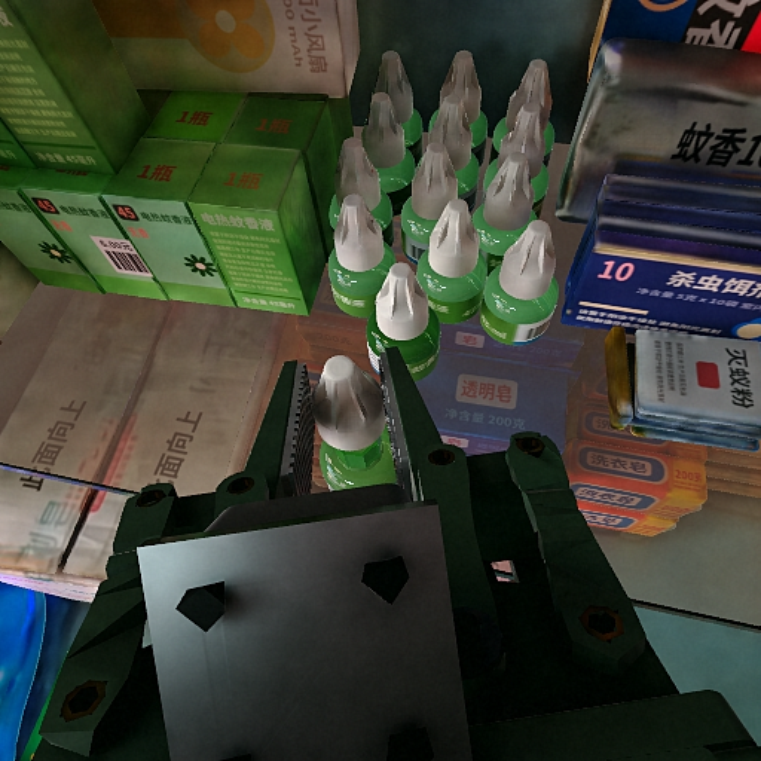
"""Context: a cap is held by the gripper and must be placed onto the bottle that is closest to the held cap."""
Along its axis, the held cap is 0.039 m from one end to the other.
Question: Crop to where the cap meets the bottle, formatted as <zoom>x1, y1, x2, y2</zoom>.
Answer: <zoom>270, 310, 470, 510</zoom>
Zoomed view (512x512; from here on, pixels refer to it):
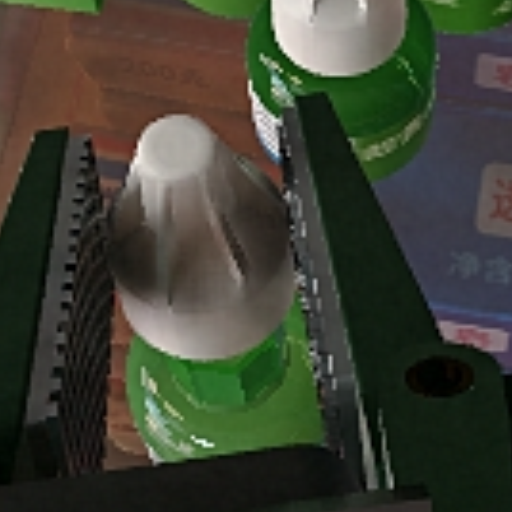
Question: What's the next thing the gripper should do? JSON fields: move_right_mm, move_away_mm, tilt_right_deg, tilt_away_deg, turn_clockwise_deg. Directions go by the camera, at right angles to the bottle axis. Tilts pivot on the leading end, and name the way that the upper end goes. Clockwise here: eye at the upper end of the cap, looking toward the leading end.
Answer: {"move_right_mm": -0.1, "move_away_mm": 5.1, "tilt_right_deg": 0, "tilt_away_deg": 1, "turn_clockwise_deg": 0}
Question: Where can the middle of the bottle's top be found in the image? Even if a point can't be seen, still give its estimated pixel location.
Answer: (218, 315)
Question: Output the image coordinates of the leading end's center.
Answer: (208, 275)
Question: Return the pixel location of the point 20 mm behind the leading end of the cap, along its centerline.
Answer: (193, 215)
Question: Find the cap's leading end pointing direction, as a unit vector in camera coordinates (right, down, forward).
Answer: [0.05, 0.47, 0.88]
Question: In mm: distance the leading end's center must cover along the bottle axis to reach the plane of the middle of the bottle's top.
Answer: 26.9 mm
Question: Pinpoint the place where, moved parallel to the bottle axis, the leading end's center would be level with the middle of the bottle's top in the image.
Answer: (225, 342)
